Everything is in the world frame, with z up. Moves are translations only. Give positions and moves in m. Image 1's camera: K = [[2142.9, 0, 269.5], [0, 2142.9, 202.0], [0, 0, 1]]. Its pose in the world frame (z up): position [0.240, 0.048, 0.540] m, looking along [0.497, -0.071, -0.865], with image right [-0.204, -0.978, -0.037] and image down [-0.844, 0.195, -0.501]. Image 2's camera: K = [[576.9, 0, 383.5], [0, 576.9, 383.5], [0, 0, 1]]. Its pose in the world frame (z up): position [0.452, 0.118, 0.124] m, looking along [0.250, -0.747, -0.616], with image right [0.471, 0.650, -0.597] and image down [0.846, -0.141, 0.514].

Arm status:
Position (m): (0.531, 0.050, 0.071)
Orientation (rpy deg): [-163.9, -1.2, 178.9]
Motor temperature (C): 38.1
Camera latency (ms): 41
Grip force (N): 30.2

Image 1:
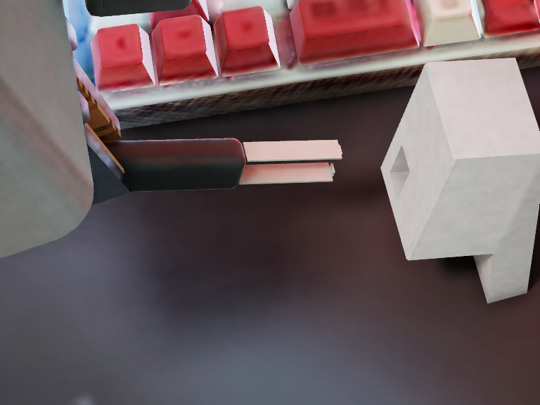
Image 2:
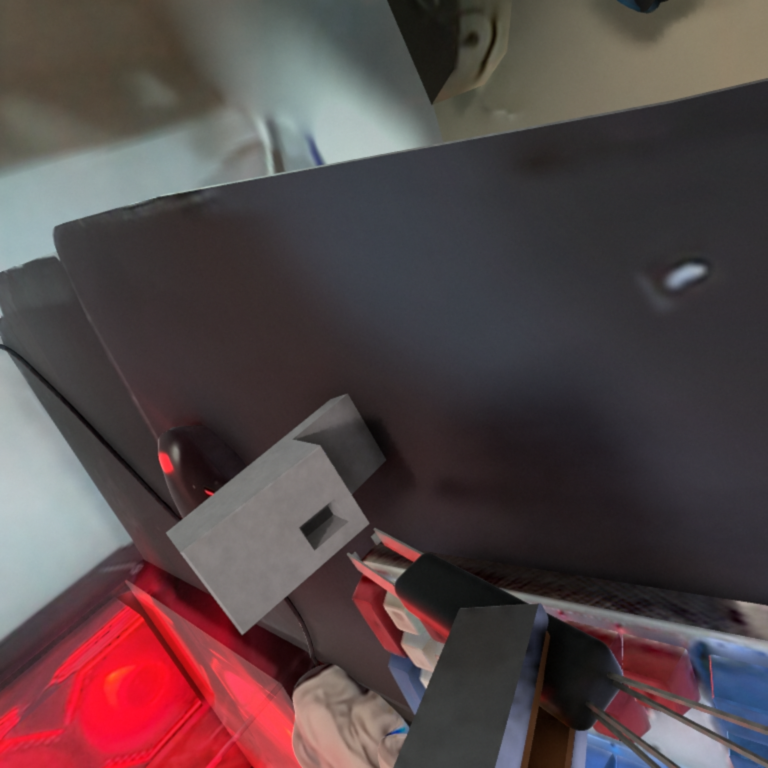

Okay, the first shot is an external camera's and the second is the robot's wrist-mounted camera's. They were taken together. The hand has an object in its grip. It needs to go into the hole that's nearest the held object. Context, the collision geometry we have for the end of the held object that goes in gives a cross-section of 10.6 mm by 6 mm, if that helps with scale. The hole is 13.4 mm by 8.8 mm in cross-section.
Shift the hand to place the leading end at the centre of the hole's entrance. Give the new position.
(0.524, 0.034, 0.070)
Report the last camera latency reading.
41 ms
